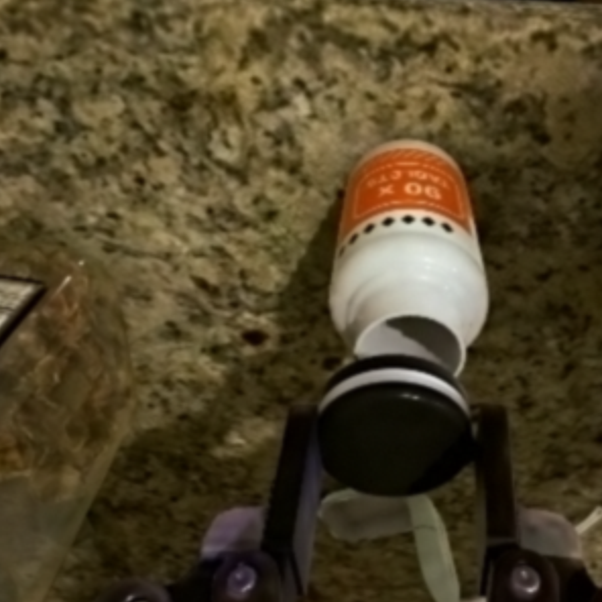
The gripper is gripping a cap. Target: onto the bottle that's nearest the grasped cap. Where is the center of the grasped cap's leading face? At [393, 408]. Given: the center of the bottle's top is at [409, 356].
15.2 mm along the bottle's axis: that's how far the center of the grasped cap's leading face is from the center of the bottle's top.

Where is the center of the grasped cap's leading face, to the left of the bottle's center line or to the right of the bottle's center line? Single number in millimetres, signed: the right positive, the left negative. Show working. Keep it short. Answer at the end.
Leading end at [393, 408], bottle at [409, 356]
Gap along the axis ≈ 15.2 mm
Pushed straight on, it lands at [393, 370]
Its miss has a component of 16.4 px to the left
Scale that way ≈ 3.5 px/mm
Offset = 16.4 / 3.5 = 4.7 mm
So: -4.7
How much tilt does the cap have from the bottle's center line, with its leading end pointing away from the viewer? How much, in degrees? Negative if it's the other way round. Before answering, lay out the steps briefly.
If it were straight, the cap would be seen about 46° from end-on
It's seen about 47° from end-on
Its rear end leans 47 - 46 = 1° away from the viewer, so its leading end points toward the viewer
So: -1
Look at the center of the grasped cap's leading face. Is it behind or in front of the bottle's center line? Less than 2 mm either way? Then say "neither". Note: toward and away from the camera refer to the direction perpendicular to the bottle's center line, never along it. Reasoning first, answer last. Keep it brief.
Leading end at [393, 408], bottle at [409, 356]
Gap along the axis ≈ 15.2 mm
Pushed straight on, it lands at [393, 370]
Its miss has a component of 13.7 px away from the viewer
Scale that way ≈ 2.62 px/mm
Offset = 13.7 / 2.62 = 5.2 mm
So: Behind
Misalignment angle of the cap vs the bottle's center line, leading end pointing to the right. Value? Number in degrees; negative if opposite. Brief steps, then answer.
Leading end at [393, 408]
10 mm back along its center line: [393, 438]
If it were straight, that would be at [393, 438]
The difference has a component of 0.3 px to the right
At about 3.93 px/mm, that's 0.3 / 3.93 = 0.1 mm
Its rear end leans asin(0.1 / 10) = 1° that way, so its leading end points to the left
So: -1
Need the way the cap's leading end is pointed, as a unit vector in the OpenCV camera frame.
[0.00, -0.58, 0.82]
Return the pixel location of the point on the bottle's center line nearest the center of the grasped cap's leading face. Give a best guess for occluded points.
[410, 394]
